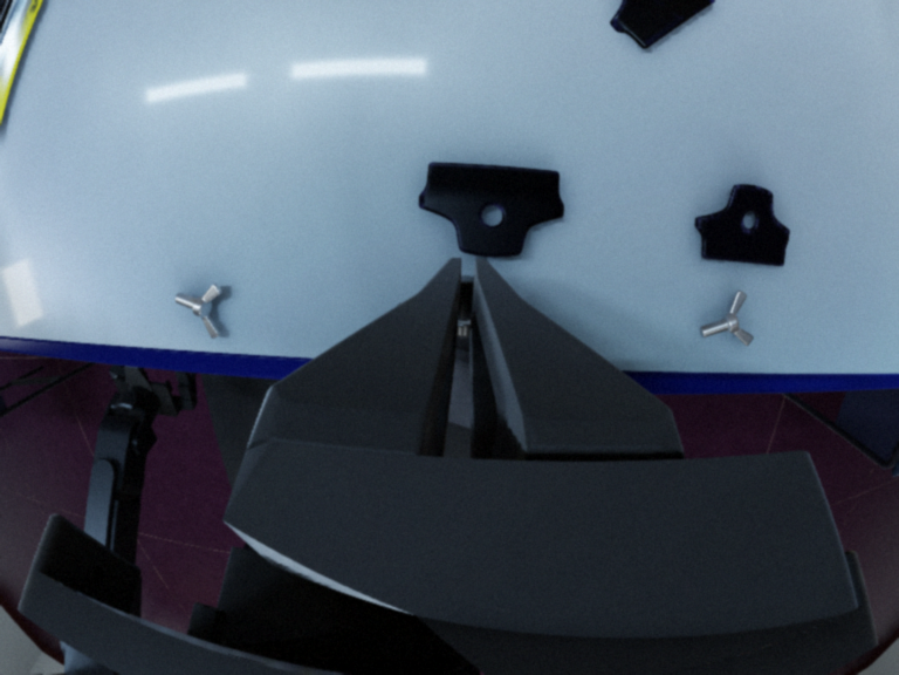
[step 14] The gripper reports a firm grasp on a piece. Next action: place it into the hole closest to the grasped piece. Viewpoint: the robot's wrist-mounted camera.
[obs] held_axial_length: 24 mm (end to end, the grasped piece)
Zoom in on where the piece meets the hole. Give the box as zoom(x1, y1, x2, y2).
zoom(370, 210, 600, 440)
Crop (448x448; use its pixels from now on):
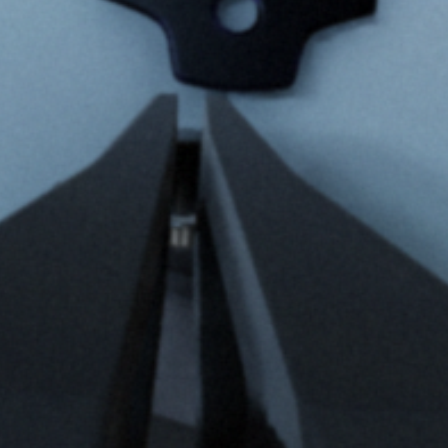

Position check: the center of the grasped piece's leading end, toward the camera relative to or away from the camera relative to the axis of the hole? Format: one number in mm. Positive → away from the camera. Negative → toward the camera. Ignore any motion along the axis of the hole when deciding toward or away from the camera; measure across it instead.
-4
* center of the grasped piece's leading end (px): [177, 275]

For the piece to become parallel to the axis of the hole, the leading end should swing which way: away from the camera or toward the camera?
away
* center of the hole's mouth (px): [219, 266]
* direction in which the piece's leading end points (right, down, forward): [-0.04, 0.82, 0.57]

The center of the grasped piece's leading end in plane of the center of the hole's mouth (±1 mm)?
yes
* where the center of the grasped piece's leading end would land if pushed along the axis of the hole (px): [177, 279]
